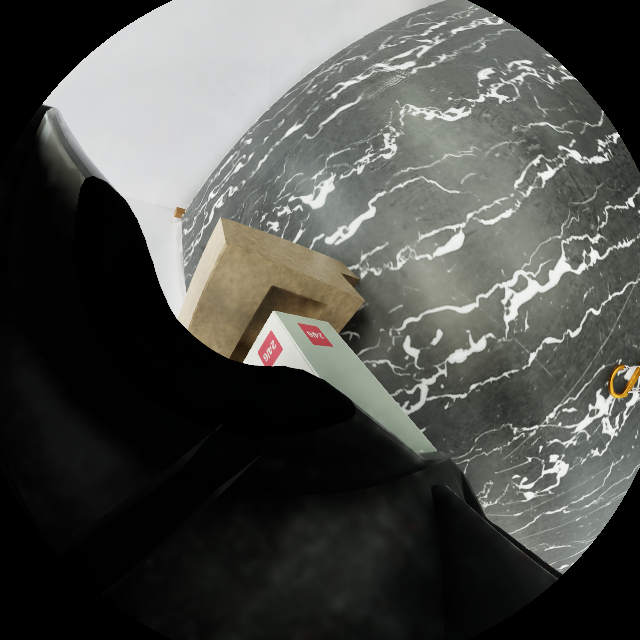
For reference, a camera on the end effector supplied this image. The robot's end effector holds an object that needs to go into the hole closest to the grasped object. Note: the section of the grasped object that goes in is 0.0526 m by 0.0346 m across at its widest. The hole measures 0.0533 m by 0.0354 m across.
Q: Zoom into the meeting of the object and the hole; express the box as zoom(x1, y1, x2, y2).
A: zoom(190, 240, 380, 430)
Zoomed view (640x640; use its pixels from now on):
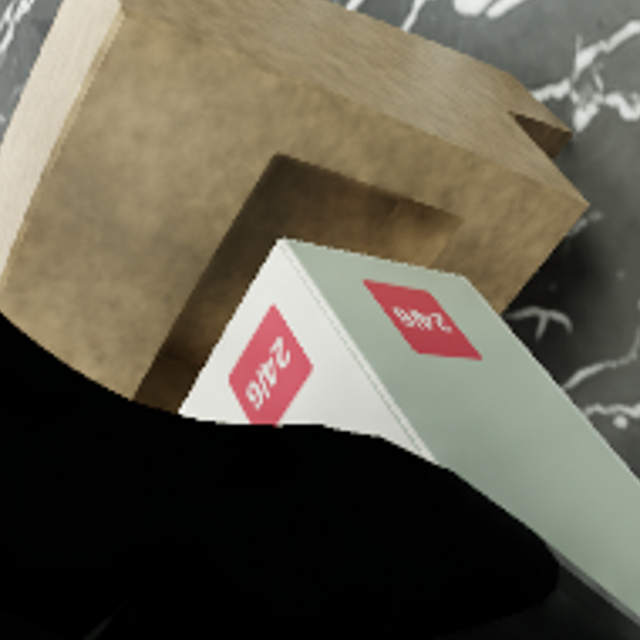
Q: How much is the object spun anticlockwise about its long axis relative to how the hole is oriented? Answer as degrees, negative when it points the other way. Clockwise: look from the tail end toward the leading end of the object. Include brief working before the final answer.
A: Across its leading end, its midline runs from (216, 509) to (382, 256)
Matched to the hole, that would run from (218, 509) to (380, 256)
So it's rolled about 1° clockwise
So: -1
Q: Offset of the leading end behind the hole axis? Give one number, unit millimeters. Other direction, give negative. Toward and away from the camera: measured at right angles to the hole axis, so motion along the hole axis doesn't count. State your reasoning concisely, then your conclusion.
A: Leading end at (289, 397), hole at (288, 319)
Gap along the axis ≈ 13.9 mm
Pushed straight in, it lands at (263, 331)
Its miss has a component of 1.5 px away from the viewer
Scale that way ≈ 4.3 px/mm
Offset = 1.5 / 4.3 = 0.3 mm
So: +0.3
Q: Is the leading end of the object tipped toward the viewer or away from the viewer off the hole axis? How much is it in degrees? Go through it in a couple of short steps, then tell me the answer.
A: Leading end at (289, 397)
10 mm back along its center line: (319, 448)
If it were straight, that would be at (310, 450)
The difference has a component of 1.6 px away from the viewer
At about 3.95 px/mm, that's 1.6 / 3.95 = 0.4 mm
Its tail end leans asin(0.4 / 10) = 2° that way, so its leading end points toward the viewer
So: toward, 2°
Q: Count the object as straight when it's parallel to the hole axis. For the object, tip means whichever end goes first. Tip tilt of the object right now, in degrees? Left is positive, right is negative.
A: +7°
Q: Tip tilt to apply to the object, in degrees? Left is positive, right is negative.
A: -7°
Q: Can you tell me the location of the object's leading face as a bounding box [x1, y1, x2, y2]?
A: [122, 233, 465, 512]
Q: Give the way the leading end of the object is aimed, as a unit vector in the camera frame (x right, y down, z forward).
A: [-0.52, -0.62, 0.59]
